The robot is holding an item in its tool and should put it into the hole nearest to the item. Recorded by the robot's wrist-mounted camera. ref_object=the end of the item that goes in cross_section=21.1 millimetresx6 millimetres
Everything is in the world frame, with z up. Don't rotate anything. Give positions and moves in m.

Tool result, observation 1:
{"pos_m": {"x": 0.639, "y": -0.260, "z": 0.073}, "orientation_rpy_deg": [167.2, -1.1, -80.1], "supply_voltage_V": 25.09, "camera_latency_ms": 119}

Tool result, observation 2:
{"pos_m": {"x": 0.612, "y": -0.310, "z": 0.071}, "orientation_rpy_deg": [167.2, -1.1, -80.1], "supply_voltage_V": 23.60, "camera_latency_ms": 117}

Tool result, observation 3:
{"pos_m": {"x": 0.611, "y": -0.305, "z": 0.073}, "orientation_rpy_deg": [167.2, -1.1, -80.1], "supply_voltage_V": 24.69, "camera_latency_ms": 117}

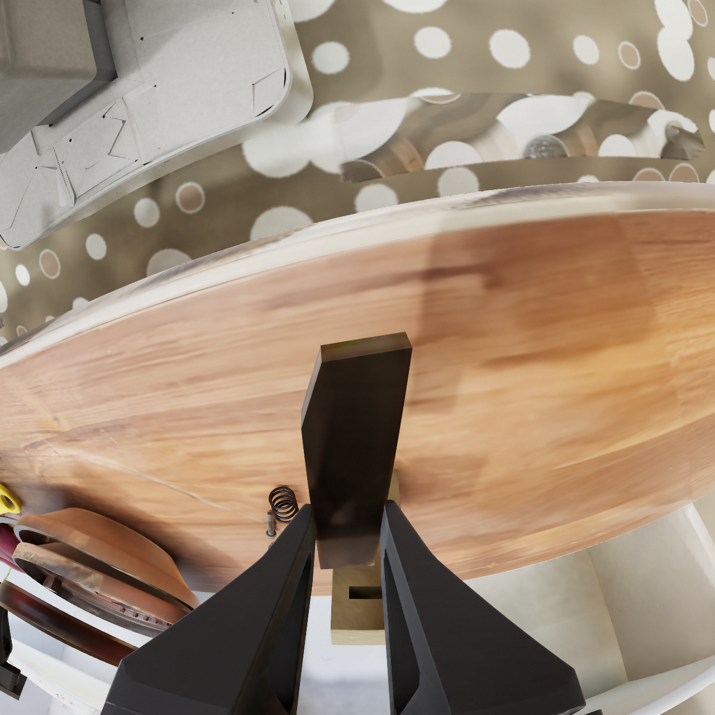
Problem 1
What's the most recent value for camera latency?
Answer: 117 ms
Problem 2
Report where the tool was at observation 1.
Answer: {"x": 0.639, "y": -0.260, "z": 0.073}
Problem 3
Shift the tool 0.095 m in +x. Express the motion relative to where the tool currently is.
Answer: {"x": 0.095, "y": 0.000, "z": 0.000}
